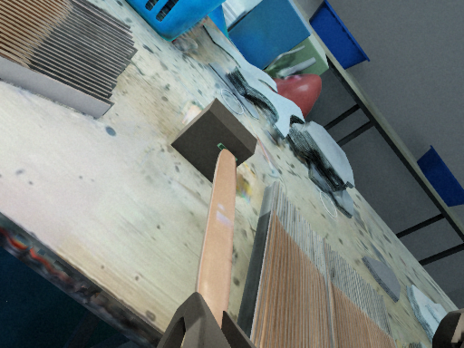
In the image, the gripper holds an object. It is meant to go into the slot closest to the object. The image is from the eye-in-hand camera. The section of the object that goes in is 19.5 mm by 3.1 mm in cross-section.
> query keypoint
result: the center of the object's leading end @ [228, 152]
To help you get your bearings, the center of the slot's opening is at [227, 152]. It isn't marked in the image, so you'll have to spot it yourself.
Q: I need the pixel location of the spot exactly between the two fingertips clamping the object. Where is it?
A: [203, 310]
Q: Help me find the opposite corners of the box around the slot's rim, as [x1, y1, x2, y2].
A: [218, 144, 236, 160]
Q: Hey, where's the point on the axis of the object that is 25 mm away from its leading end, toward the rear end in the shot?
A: [227, 164]
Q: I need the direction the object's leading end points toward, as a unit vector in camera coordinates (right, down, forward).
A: [0.04, -0.47, 0.88]
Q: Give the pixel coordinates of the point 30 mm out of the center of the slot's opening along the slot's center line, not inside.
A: [221, 168]
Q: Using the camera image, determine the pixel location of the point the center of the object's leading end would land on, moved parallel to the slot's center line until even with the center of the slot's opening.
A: [229, 149]
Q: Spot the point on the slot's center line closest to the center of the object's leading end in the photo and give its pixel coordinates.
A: [226, 155]
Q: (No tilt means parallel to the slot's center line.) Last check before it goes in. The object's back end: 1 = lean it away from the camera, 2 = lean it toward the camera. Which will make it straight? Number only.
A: 1
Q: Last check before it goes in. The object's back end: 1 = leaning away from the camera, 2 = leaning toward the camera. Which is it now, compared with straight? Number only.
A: 2
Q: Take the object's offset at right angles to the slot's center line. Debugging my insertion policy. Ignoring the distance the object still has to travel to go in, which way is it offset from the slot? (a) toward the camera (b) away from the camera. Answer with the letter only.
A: a
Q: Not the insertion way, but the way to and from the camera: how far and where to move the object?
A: 4 mm farther from the camera
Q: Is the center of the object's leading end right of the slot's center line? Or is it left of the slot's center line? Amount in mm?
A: 1 mm right
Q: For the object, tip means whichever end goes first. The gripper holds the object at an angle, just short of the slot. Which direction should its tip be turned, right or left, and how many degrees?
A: Right, 6 degrees
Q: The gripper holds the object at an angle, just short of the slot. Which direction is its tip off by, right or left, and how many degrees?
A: Left, 6 degrees
